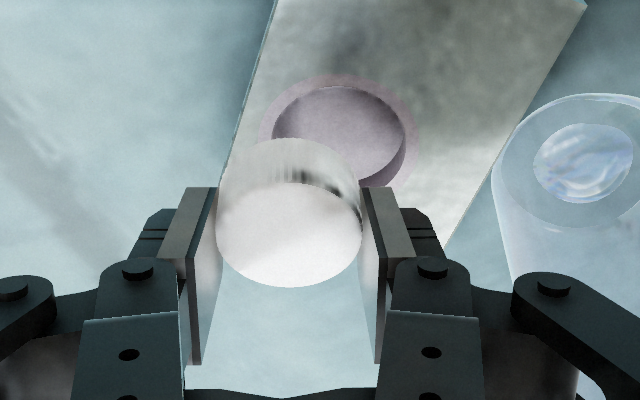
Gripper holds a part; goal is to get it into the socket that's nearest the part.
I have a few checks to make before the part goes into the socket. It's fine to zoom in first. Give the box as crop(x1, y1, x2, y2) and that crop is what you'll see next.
crop(150, 0, 490, 340)
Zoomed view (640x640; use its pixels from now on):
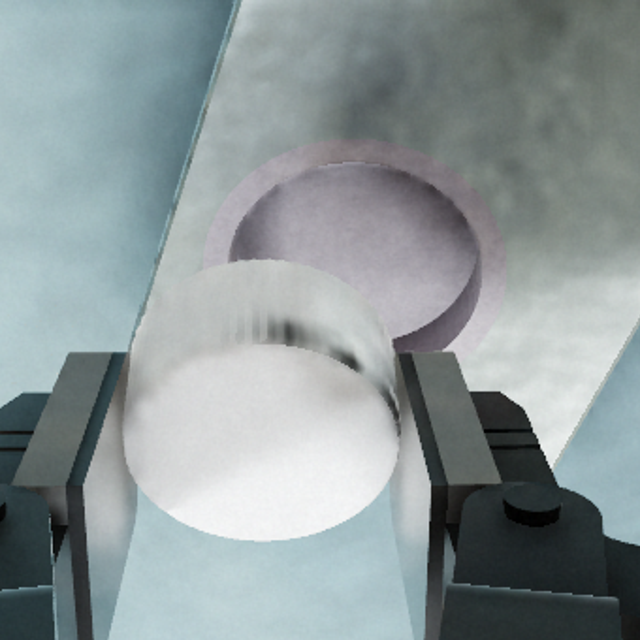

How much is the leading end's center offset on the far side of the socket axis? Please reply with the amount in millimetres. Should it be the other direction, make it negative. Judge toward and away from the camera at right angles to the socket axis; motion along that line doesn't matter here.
-5.9

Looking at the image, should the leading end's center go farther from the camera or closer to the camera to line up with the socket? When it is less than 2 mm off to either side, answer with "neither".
farther

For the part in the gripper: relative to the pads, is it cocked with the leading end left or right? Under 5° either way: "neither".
neither

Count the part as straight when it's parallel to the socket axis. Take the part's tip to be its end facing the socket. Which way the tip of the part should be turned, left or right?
It should be turned to the right.

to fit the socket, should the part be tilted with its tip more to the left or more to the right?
right

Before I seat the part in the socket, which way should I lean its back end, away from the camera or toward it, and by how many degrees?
Toward the camera, by 5 degrees.

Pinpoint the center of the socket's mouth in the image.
(354, 277)

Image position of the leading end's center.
(263, 359)

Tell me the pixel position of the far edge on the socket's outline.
(343, 379)

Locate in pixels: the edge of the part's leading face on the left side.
(131, 354)

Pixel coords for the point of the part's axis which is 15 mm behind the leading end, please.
(262, 445)

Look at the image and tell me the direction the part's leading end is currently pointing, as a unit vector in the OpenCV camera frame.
[-0.02, -0.66, 0.75]

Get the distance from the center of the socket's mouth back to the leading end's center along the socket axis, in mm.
30.1 mm

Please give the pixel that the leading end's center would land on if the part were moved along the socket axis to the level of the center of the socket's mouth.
(279, 234)
